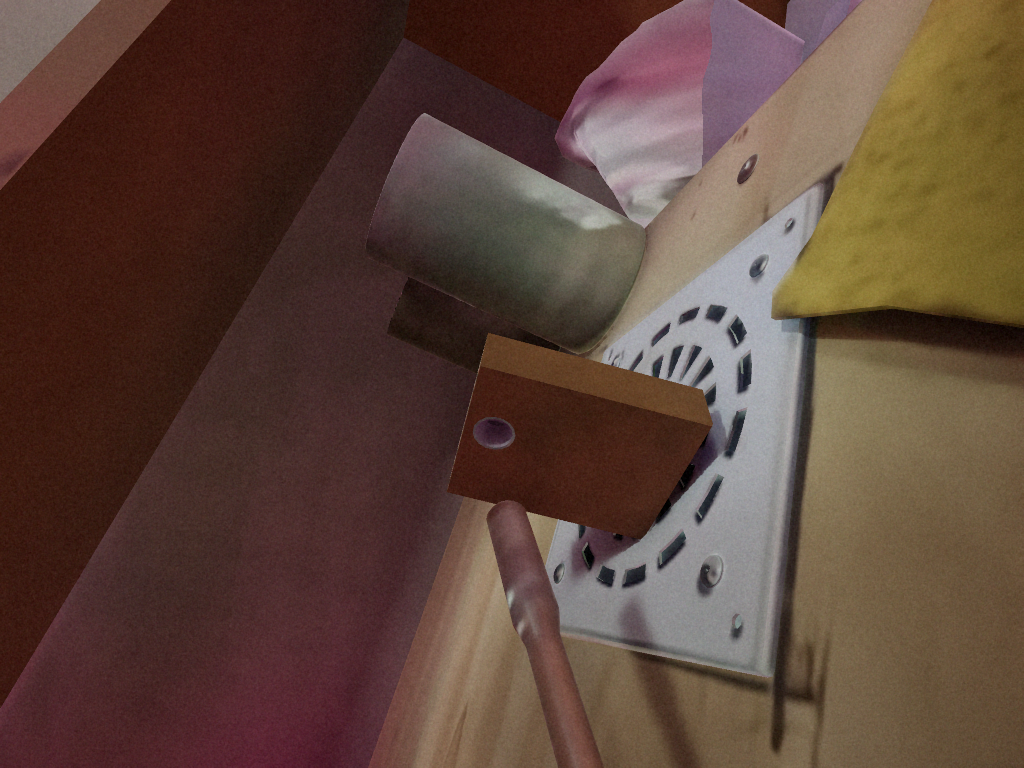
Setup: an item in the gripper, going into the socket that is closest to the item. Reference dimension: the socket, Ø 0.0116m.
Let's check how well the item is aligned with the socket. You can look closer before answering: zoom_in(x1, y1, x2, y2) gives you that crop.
zoom_in(390, 390, 630, 630)
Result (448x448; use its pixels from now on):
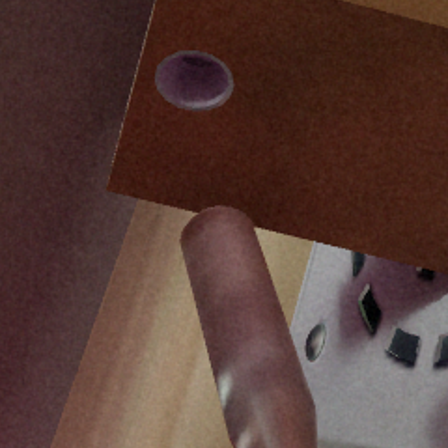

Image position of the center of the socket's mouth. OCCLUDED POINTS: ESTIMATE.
(194, 81)

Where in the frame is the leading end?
(215, 231)

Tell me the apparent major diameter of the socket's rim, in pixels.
70

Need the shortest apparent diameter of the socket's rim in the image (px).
53

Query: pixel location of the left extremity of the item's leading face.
(178, 233)

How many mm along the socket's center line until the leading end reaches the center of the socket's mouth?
28.9 mm

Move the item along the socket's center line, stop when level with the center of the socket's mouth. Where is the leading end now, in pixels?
(233, 100)

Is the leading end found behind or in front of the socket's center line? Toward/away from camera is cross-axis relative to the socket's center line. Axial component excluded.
Behind

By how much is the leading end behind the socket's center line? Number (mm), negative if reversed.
2.9

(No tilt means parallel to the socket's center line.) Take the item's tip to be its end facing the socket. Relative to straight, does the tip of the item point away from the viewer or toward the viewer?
away

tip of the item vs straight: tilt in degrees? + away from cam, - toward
+7°
